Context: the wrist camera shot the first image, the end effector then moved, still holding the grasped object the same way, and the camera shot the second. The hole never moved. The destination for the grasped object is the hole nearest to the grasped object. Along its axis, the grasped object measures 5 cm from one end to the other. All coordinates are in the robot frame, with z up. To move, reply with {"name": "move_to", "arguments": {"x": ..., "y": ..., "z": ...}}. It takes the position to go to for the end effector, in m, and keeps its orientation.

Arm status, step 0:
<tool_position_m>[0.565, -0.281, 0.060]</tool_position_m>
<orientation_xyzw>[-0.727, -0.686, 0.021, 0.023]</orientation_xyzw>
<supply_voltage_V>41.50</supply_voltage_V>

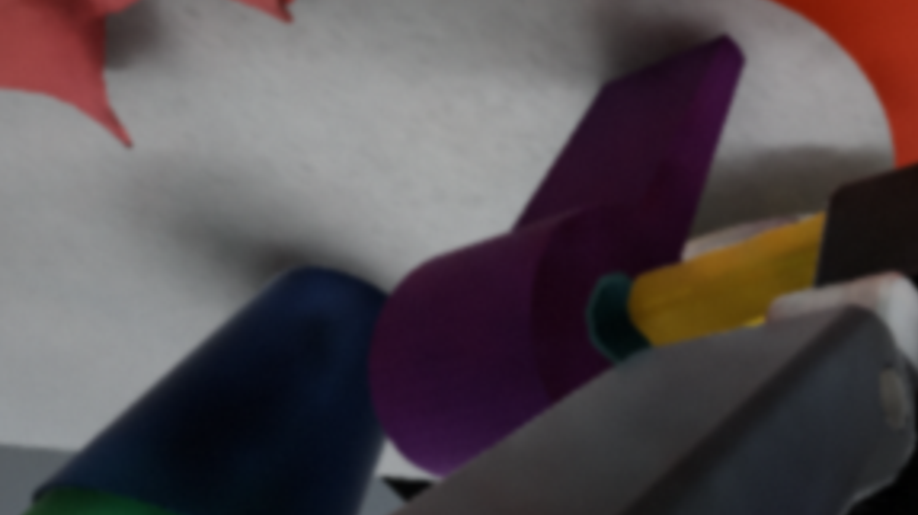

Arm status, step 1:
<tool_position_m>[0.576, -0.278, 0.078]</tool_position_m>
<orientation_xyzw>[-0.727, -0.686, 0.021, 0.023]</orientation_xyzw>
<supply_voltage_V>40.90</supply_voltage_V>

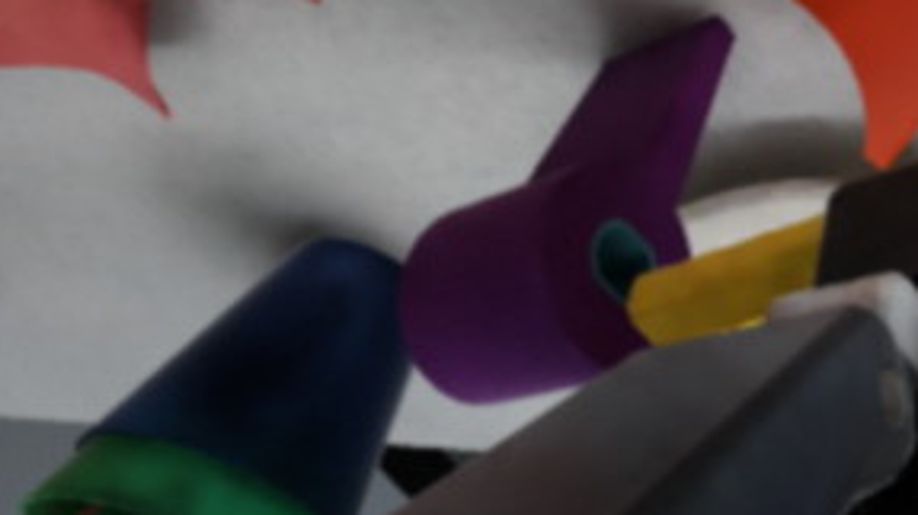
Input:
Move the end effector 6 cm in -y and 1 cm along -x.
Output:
{"name": "move_to", "arguments": {"x": 0.566, "y": -0.338, "z": 0.078}}

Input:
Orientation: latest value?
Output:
[-0.727, -0.686, 0.021, 0.023]
